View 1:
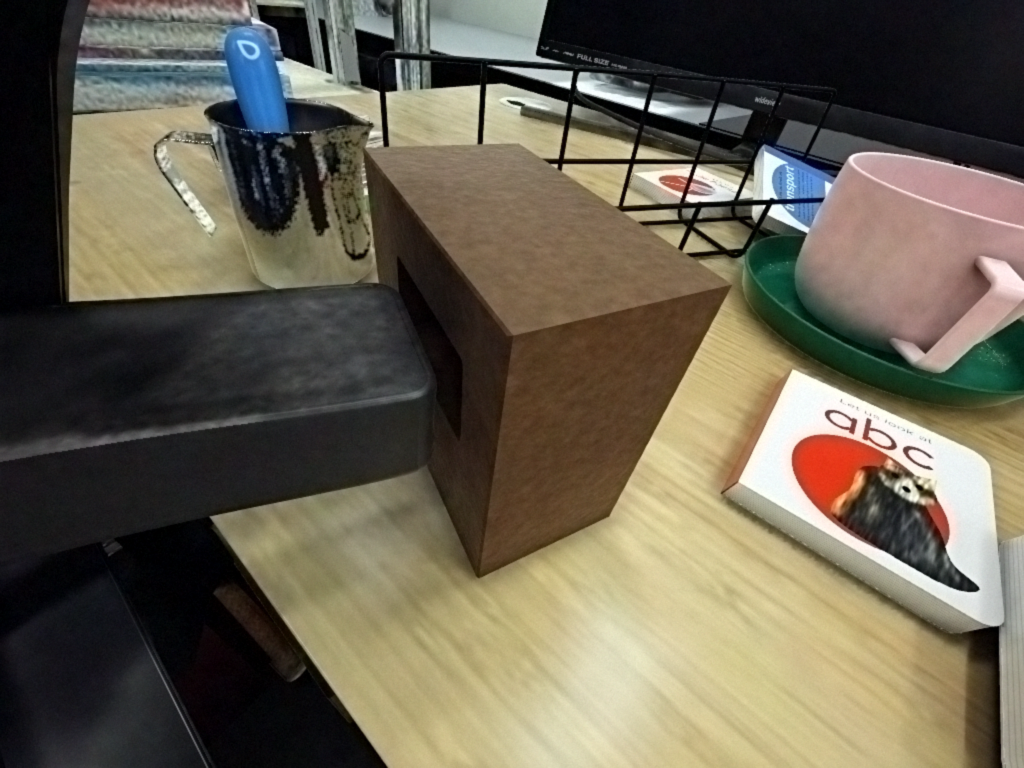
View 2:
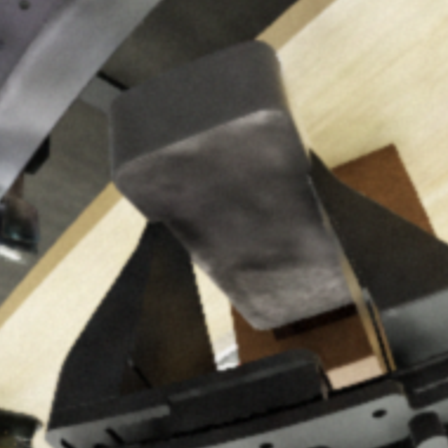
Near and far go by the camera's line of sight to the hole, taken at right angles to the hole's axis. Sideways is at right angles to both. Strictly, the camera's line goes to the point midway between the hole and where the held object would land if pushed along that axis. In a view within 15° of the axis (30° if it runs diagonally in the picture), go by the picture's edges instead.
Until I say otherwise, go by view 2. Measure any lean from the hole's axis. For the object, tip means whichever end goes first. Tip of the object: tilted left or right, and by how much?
Left by 3°
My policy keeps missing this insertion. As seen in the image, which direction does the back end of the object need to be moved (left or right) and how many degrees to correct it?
Left, 3 degrees
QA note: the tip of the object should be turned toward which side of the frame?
Right
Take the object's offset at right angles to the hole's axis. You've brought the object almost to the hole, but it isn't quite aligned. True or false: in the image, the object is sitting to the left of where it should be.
True
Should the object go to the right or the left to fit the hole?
It should go to the right.
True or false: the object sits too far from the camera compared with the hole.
True
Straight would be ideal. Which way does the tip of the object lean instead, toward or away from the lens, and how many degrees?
Away from the lens, 5°
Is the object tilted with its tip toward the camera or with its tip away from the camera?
It's tilted 5° with its tip away from the camera.
